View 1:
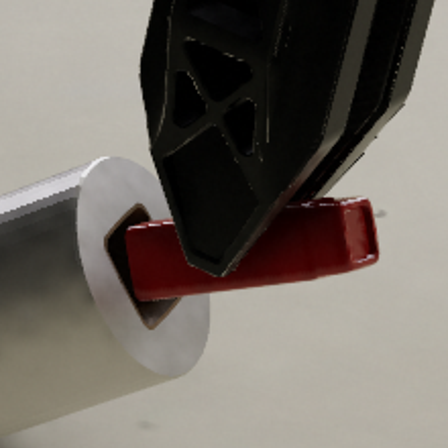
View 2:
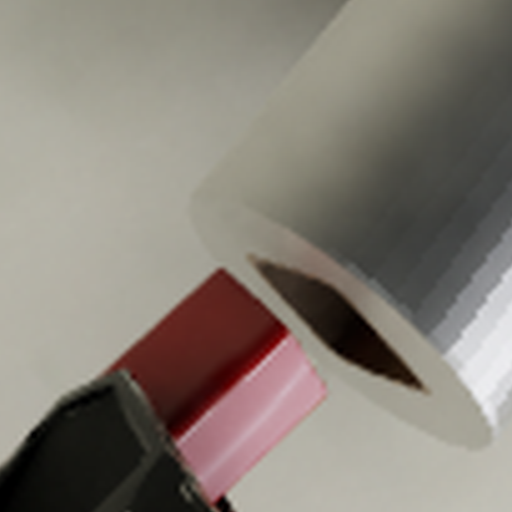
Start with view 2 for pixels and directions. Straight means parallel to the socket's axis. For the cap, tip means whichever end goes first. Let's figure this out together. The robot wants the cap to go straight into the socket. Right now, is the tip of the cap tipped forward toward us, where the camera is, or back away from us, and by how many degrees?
Forward toward us, 5 degrees.
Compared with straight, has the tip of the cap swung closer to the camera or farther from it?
closer
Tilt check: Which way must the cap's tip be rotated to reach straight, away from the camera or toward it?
The tip must be rotated 5° away from the camera.
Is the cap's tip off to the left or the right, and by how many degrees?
The right, 10°
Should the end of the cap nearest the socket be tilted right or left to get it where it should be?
left
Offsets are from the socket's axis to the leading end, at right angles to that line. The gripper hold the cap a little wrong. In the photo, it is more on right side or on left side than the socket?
Left side
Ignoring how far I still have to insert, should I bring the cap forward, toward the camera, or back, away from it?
I should bring it back.
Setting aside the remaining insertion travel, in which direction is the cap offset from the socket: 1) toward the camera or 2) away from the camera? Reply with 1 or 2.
1
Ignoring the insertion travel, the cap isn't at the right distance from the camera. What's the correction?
Move it farther from the camera.
